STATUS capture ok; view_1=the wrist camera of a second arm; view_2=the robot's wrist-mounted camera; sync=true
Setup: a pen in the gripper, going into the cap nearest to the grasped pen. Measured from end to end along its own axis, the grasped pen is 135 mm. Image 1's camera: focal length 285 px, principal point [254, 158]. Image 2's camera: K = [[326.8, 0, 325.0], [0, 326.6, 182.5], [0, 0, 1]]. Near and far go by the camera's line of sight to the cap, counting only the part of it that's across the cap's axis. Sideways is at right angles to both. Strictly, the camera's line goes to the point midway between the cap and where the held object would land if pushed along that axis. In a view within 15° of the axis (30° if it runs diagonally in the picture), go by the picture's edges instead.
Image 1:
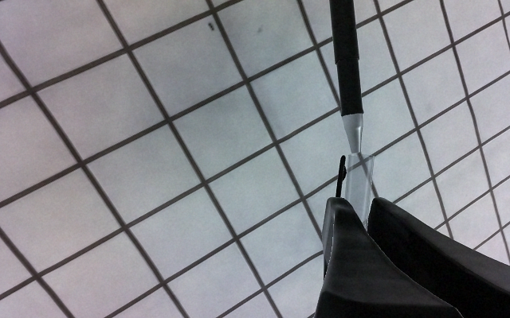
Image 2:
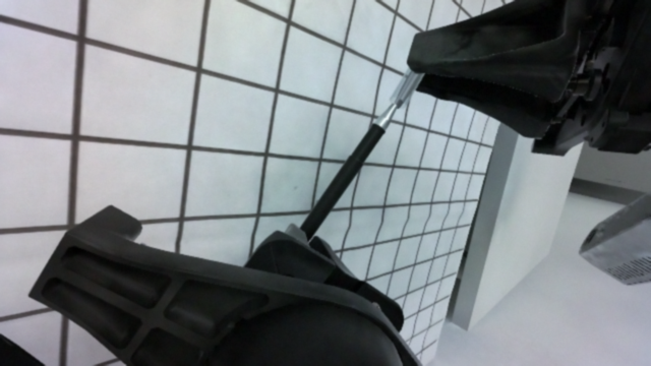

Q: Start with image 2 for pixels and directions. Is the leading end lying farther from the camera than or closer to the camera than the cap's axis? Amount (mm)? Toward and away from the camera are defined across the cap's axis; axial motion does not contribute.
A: 2.0 mm farther
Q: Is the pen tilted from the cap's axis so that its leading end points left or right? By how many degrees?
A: 4.5° right
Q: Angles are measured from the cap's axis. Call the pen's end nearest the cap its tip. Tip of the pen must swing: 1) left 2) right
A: 1
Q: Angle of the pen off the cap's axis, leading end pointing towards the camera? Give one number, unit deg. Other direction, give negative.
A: 10.6
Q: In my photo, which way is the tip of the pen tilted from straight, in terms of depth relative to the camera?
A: Toward the camera
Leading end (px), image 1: [356, 153]
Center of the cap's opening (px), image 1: [361, 155]
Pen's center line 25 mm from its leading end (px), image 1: [349, 90]
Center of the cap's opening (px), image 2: [397, 102]
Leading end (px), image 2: [395, 104]
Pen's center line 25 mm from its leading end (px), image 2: [368, 142]
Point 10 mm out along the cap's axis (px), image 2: [388, 117]
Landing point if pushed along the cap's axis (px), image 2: [395, 103]
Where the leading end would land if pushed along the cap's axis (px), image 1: [356, 154]
